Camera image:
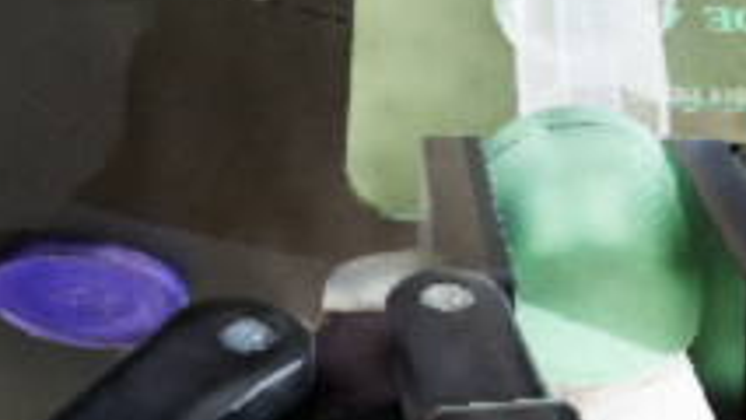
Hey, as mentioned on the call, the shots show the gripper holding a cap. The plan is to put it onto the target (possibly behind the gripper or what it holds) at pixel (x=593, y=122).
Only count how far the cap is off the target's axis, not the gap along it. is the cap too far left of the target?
yes

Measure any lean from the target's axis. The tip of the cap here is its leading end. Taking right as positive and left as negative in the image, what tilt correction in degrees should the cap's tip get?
6°

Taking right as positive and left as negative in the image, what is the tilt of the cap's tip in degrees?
-6°

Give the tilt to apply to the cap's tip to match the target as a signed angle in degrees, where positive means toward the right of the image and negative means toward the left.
+6°

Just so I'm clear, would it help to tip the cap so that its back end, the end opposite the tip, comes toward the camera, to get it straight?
No

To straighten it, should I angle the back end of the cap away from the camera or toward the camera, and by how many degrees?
Away from the camera, 13 degrees

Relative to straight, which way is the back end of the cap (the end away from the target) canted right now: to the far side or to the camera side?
Camera side
